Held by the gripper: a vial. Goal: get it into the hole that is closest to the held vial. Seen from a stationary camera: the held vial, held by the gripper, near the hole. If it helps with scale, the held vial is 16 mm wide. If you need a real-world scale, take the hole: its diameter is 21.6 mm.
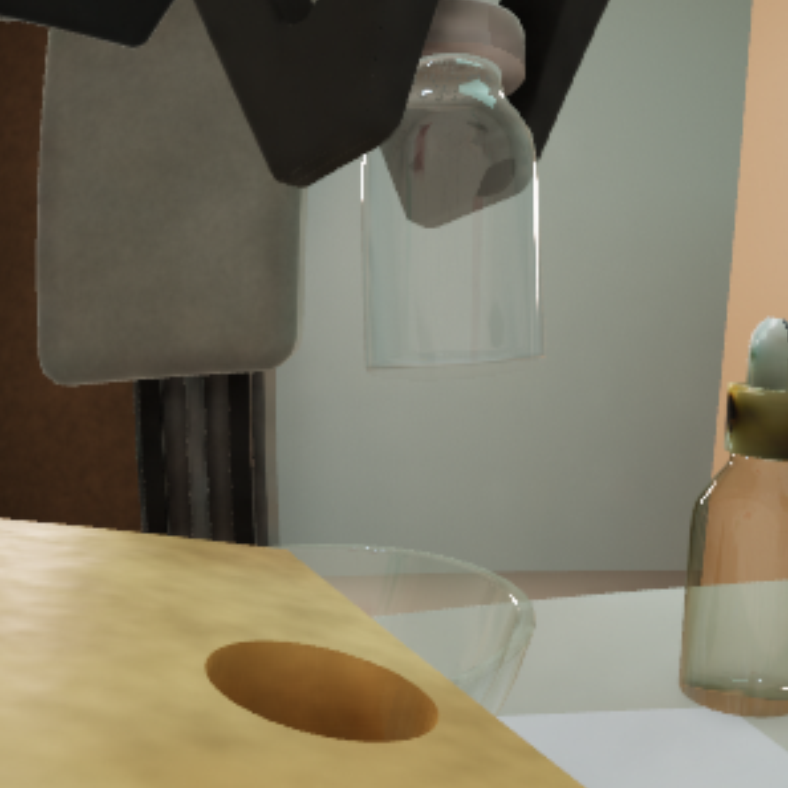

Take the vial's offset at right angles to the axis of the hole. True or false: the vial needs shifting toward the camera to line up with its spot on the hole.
True

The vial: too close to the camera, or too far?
Too far

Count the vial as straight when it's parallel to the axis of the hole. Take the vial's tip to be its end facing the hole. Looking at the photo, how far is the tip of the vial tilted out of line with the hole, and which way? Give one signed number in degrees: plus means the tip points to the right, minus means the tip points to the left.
20°

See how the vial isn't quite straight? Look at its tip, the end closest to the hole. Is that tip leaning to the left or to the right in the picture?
Right

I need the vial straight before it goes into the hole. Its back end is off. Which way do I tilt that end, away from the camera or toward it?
Toward the camera.

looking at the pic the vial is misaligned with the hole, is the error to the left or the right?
to the right

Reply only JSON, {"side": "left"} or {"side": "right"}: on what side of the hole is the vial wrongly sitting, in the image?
{"side": "right"}

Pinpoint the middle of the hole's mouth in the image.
(323, 686)

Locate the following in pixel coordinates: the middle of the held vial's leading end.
(456, 364)

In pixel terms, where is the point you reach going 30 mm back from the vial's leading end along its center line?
(448, 69)

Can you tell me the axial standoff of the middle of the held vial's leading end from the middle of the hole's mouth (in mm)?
30.0 mm

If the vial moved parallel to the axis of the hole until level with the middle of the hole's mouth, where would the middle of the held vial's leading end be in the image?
(363, 674)

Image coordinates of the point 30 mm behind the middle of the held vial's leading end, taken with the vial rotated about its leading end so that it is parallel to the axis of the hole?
(568, 63)

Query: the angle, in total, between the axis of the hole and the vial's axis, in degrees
23 degrees
